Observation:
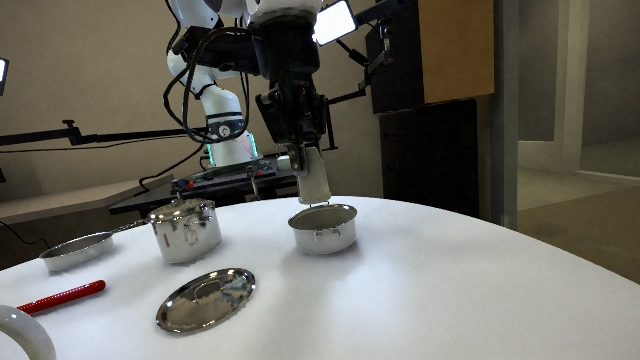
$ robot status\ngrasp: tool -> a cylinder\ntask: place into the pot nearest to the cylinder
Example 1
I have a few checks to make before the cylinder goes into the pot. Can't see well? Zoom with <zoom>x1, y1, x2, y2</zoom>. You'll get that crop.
<zoom>240, 110, 400, 270</zoom>
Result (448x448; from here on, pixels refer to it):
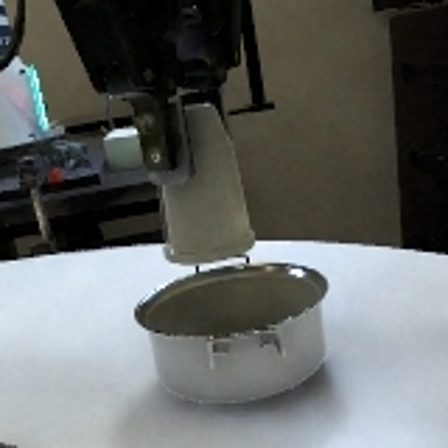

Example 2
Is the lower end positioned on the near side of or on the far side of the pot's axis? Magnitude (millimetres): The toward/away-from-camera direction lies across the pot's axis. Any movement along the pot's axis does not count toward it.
Can't tell exactly from this view: probably between 12.0 mm to the near side and 5.0 mm to the far side. I'd look again from closer, or from another side.

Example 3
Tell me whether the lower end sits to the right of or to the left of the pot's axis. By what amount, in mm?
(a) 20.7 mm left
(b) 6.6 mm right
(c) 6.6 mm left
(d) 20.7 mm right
c

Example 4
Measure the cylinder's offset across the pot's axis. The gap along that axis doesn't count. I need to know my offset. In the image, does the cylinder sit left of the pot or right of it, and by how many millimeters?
Left of it, 6.6 mm

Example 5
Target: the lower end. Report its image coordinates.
(210, 250)

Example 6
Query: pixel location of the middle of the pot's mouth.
(231, 295)

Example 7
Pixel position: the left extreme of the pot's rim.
(138, 310)

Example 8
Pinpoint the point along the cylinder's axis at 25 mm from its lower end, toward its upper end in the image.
(202, 201)

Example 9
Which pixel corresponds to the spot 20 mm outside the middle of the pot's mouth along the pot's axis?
(224, 258)

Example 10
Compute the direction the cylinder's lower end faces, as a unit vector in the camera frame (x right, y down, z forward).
[0.16, 0.97, 0.21]

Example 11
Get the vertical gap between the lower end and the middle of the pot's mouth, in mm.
27.3 mm

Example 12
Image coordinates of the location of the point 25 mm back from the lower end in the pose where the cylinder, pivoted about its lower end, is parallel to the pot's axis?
(202, 201)
